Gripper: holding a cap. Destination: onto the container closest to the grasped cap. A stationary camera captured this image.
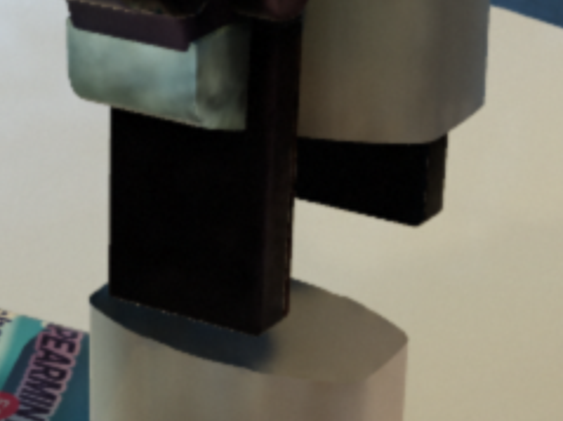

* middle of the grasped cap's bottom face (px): (293, 88)
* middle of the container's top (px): (246, 316)
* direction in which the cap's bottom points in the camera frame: [0.00, 0.87, 0.49]
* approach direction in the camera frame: [-0.01, 0.87, 0.50]
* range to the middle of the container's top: 26.0 cm
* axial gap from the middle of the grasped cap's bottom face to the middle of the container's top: 25.9 mm
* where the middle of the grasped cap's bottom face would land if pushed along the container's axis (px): (286, 279)
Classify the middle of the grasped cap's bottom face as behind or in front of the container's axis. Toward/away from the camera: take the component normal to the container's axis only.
behind
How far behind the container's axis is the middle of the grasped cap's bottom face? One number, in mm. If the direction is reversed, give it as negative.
10.5
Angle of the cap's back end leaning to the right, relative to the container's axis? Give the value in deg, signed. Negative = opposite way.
-1
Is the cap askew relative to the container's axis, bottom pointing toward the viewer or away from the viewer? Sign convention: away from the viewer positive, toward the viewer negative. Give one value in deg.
-1
